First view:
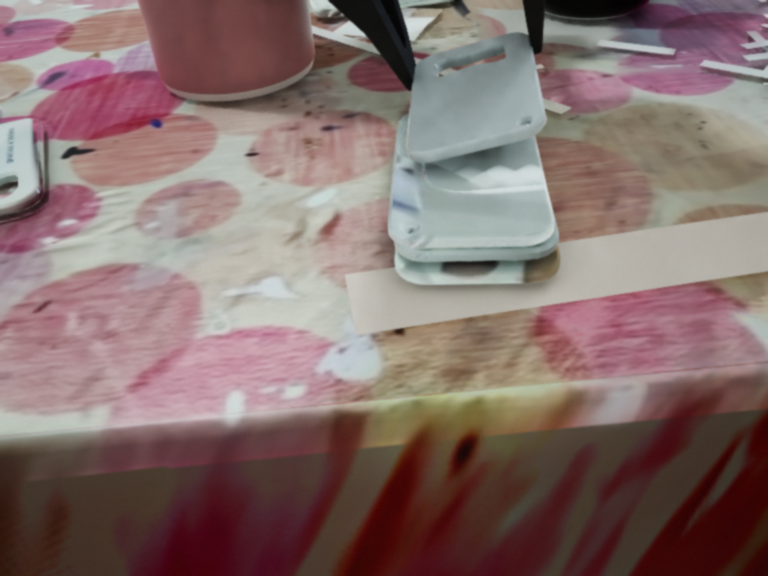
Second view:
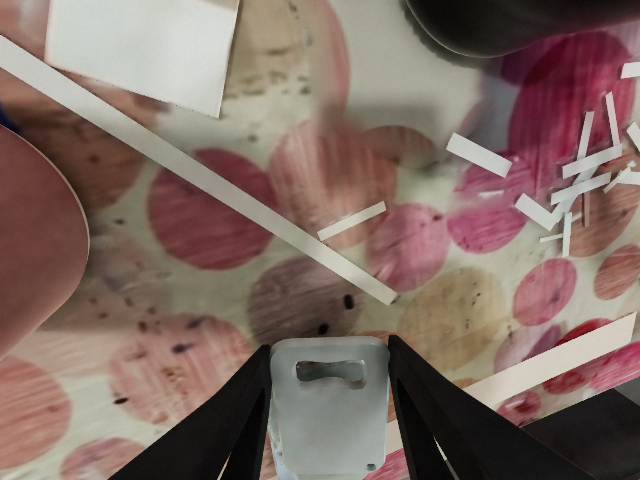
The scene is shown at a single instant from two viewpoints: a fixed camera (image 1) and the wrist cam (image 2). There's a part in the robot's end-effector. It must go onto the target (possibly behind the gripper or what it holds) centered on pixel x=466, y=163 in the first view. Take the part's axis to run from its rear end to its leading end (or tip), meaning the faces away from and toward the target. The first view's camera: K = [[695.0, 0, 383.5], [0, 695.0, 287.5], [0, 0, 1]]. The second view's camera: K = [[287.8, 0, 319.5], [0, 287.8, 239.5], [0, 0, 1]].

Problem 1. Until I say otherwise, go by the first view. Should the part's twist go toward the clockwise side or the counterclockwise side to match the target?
counterclockwise

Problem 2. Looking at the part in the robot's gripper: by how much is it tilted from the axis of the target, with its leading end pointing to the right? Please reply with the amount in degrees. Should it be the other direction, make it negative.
14

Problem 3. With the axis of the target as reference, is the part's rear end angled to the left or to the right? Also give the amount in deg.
14° left

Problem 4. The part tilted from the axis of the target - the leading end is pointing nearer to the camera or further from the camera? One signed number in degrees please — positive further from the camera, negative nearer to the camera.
2

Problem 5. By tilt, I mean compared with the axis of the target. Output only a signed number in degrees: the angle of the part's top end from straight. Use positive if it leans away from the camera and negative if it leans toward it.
-2

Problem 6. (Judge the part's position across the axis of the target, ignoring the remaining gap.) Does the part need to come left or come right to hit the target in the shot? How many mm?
Left, 2.3 mm

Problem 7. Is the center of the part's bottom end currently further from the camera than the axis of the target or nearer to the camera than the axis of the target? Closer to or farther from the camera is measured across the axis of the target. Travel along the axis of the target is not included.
further

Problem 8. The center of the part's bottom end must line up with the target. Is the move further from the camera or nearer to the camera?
nearer

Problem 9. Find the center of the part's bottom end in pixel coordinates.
(474, 97)

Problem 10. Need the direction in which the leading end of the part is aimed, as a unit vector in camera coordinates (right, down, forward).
[0.31, 0.72, 0.62]

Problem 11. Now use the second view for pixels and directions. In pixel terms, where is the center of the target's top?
(323, 438)

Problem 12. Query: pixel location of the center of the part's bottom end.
(331, 407)

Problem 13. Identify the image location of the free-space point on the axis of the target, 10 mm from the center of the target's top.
(328, 459)

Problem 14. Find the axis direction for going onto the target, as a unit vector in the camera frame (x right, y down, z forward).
[-0.24, -0.32, 0.92]

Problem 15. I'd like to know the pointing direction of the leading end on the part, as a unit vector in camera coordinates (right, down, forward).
[0.01, -0.37, 0.93]

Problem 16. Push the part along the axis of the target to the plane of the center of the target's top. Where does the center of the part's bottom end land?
(326, 390)

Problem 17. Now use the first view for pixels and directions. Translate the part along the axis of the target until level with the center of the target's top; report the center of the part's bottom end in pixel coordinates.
(473, 121)

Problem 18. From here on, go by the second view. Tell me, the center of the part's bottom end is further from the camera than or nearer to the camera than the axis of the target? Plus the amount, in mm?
29.1 mm nearer

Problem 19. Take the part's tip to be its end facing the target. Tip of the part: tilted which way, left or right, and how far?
14° to the right
